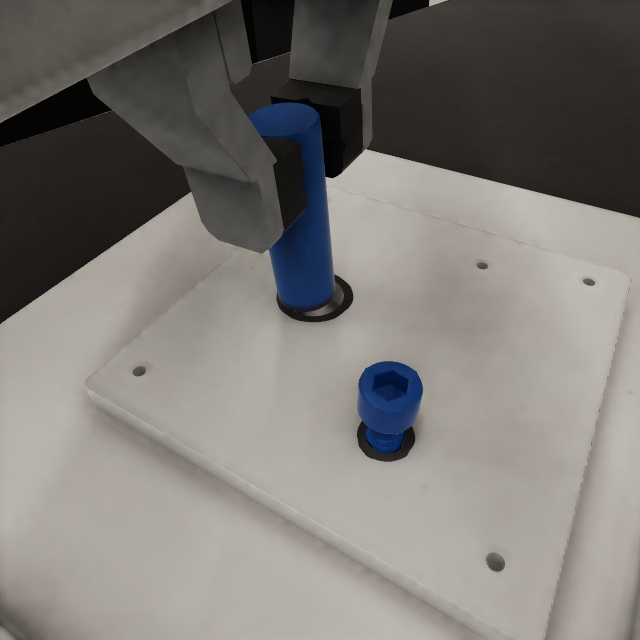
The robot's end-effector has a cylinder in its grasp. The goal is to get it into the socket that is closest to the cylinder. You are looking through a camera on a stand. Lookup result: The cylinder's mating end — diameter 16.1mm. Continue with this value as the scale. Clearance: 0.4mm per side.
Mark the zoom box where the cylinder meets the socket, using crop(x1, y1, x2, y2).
crop(180, 60, 560, 440)
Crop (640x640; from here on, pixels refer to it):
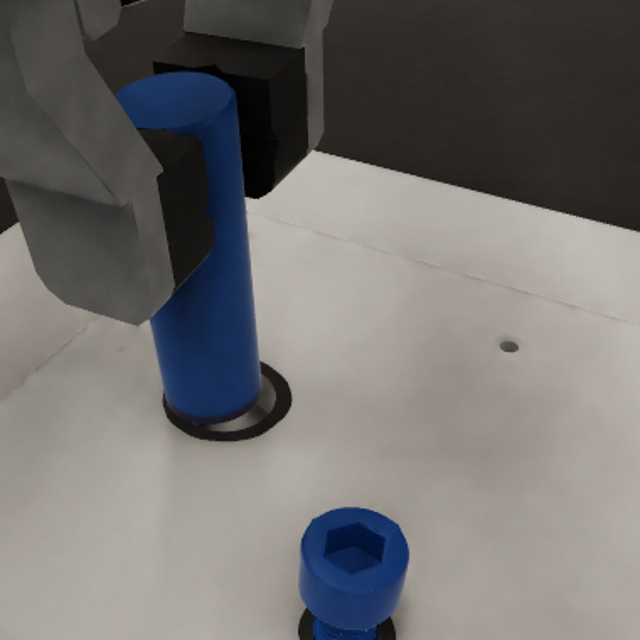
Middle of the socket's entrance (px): (225,396)
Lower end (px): (213,391)
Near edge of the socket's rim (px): (227,431)
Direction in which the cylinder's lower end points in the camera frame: [0.08, 0.67, 0.73]
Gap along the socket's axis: 3.5 mm
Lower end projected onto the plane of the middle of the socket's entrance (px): (214,406)
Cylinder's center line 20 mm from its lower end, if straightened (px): (208,291)
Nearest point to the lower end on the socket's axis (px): (225,381)
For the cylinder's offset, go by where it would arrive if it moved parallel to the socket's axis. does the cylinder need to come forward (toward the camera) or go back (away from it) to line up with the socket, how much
back, 2.4 mm
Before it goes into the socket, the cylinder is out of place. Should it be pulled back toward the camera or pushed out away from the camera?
Pushed out
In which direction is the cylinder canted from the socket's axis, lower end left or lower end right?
Right
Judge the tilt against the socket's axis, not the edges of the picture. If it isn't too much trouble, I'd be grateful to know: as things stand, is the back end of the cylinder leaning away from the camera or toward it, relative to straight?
Toward
